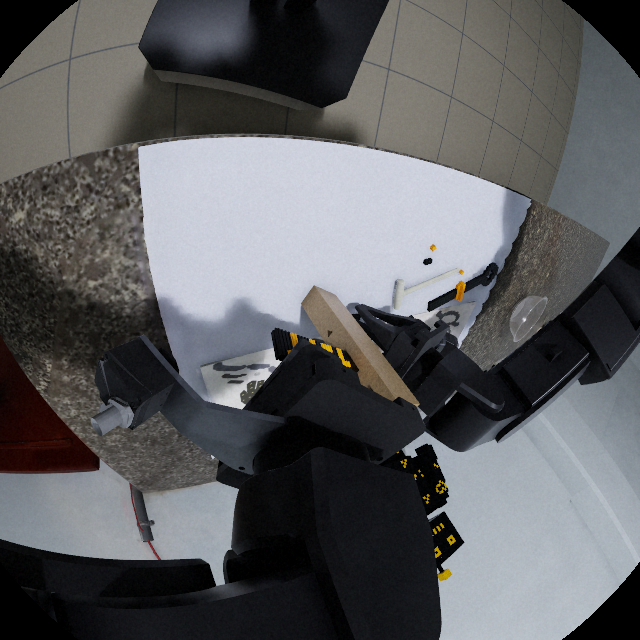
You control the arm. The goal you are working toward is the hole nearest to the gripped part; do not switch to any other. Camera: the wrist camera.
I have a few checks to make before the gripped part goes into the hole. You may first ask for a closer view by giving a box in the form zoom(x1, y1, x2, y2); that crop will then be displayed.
zoom(260, 310, 380, 430)
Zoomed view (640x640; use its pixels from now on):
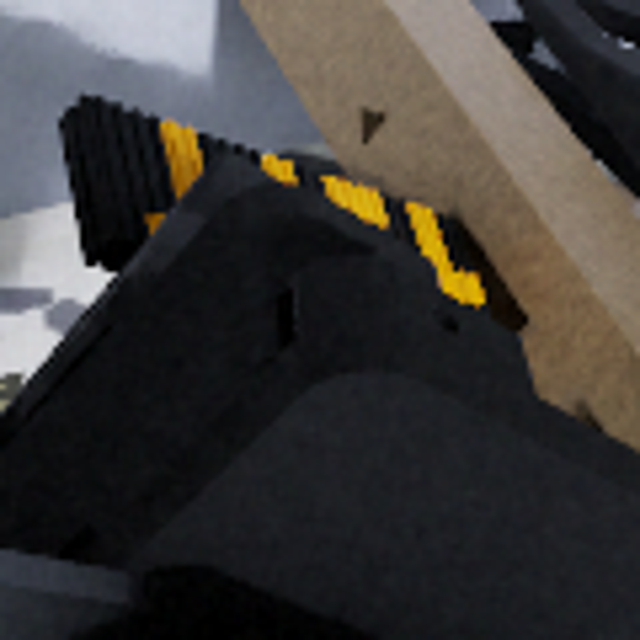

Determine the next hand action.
Swing the gripped part's rear end 3° toward the bottom of the picture, pivoting on its leading end. Turn it 13° anticlockwise, as seen from its rear end. Move the gripped part 1 mm toward the top of the picture. Then slide it straight in.

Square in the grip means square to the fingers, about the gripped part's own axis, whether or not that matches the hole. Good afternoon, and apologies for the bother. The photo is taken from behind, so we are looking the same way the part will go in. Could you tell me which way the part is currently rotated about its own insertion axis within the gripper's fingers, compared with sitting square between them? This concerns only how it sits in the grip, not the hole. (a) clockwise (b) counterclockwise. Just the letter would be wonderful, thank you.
a
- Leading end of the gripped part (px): (464, 286)
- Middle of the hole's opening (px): (476, 284)
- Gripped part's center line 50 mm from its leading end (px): (238, 221)
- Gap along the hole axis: 3 mm
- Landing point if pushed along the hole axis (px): (475, 288)
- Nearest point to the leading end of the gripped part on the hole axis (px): (465, 282)
